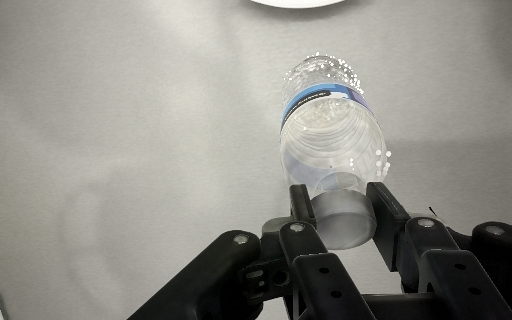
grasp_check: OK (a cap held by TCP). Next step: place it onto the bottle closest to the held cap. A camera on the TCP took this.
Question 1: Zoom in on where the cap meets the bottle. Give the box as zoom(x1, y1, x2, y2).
zoom(260, 140, 410, 290)
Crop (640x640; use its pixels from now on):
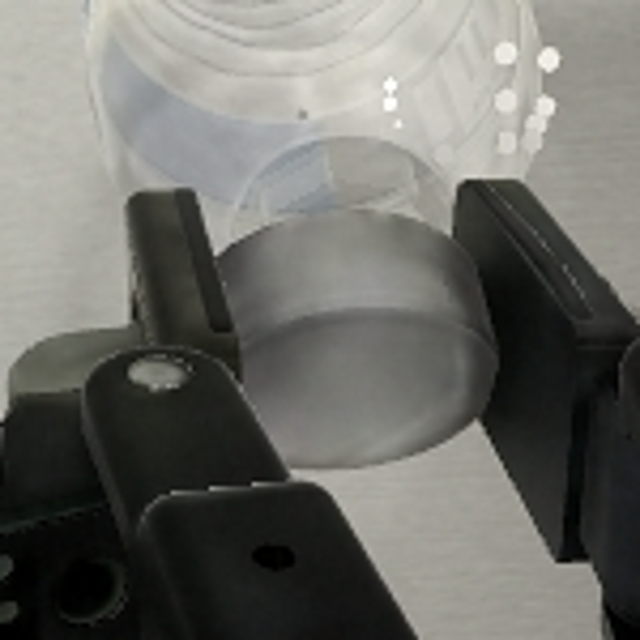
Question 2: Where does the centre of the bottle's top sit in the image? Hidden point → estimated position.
(352, 275)
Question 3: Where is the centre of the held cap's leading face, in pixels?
(329, 296)
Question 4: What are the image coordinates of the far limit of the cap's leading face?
(345, 374)
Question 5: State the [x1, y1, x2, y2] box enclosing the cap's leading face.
[184, 204, 477, 377]
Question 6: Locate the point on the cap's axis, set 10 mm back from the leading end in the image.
(345, 380)
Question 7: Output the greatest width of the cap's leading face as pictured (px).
296
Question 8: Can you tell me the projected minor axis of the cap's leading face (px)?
169
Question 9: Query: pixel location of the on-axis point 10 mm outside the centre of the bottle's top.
(363, 328)
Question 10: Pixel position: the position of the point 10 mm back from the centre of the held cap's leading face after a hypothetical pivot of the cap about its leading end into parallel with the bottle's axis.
(339, 354)
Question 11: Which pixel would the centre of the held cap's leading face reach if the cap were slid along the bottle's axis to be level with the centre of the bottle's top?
(319, 242)
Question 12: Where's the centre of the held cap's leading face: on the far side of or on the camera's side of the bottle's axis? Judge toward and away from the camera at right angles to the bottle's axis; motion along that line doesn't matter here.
Camera's side
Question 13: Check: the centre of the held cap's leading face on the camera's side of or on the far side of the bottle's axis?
Camera's side
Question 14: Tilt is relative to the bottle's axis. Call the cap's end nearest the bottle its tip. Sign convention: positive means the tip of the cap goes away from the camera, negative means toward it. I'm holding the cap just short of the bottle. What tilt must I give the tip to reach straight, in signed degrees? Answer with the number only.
21
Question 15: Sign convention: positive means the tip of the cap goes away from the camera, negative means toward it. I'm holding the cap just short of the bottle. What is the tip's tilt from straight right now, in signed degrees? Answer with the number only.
-21
